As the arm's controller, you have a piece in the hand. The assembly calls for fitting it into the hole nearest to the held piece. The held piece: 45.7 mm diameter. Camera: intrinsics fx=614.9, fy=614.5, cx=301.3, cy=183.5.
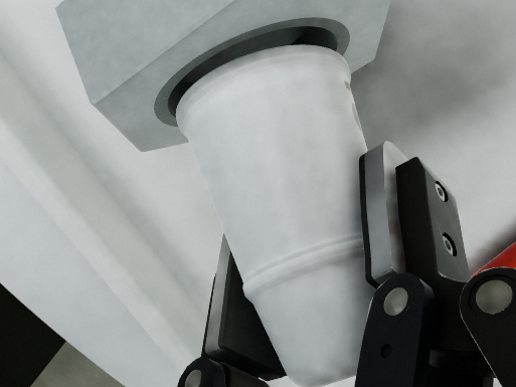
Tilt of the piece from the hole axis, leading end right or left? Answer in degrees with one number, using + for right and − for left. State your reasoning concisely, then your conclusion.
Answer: Leading end at (263, 95)
50 mm back along its center line: (324, 281)
If it were straight, that would be at (341, 276)
The difference has a component of 17.1 px left
At about 4.22 px/mm, that's 17.1 / 4.22 = 4.1 mm
Its back end leans asin(4.1 / 50) = 5° that way, so its leading end points right
Final answer: 5

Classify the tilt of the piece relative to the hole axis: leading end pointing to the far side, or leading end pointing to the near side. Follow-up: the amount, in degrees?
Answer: Far side, 6°

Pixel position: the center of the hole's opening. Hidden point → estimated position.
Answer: (254, 78)

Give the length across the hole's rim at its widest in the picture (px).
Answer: 182 px

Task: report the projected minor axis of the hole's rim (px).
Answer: 68 px

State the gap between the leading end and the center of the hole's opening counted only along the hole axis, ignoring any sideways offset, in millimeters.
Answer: 4.8 mm

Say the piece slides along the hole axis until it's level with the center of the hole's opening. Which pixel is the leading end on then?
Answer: (256, 79)

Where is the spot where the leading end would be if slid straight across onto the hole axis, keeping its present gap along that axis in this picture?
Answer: (261, 94)
